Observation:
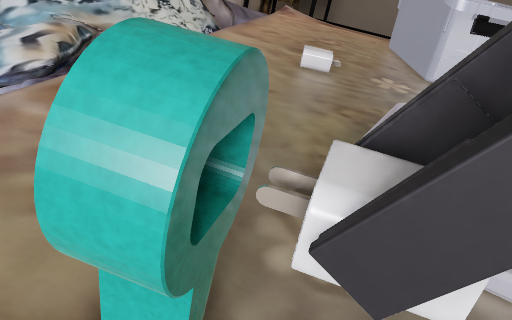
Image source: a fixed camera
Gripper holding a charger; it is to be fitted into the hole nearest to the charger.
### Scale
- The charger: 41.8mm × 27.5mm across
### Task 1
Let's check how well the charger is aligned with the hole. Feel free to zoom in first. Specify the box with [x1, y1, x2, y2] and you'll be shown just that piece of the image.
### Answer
[130, 30, 370, 270]
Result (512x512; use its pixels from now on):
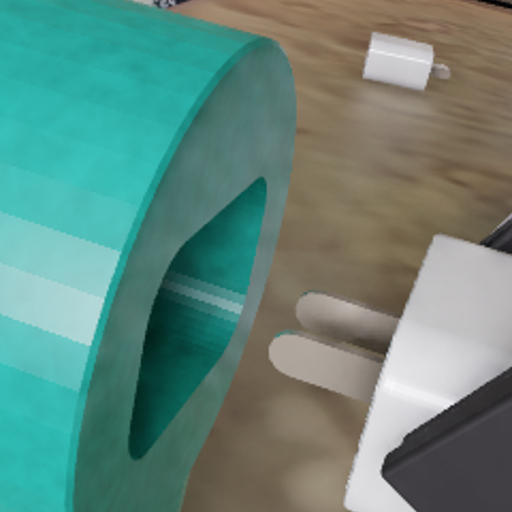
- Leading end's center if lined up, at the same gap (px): (286, 336)
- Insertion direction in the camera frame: [-0.93, -0.31, 0.19]
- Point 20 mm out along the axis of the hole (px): (333, 352)
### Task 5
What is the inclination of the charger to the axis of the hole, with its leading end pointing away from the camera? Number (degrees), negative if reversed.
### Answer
0.1
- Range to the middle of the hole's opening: 13.3 cm
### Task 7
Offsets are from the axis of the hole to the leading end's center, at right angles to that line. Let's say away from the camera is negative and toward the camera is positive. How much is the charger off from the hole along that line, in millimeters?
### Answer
+5.2 mm
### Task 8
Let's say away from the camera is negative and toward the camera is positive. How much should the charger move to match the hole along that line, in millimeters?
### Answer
-5.2 mm
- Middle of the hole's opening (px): (205, 308)
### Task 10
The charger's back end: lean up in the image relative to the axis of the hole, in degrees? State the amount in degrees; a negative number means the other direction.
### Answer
0.2
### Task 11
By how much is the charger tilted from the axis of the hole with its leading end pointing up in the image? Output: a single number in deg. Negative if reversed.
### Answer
-0.2
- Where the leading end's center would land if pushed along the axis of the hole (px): (200, 295)
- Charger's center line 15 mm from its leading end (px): (387, 358)
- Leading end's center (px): (284, 323)
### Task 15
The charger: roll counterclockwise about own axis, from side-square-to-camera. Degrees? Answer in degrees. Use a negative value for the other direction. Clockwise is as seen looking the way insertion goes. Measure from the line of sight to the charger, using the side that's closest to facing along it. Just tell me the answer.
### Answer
31.4
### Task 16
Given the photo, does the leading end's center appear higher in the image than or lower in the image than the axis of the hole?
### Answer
Higher
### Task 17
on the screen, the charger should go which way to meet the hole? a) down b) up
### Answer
a
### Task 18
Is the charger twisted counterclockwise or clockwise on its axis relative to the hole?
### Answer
Counterclockwise
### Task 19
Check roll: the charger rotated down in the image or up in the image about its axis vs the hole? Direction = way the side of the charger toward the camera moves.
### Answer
Down
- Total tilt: 0.2°
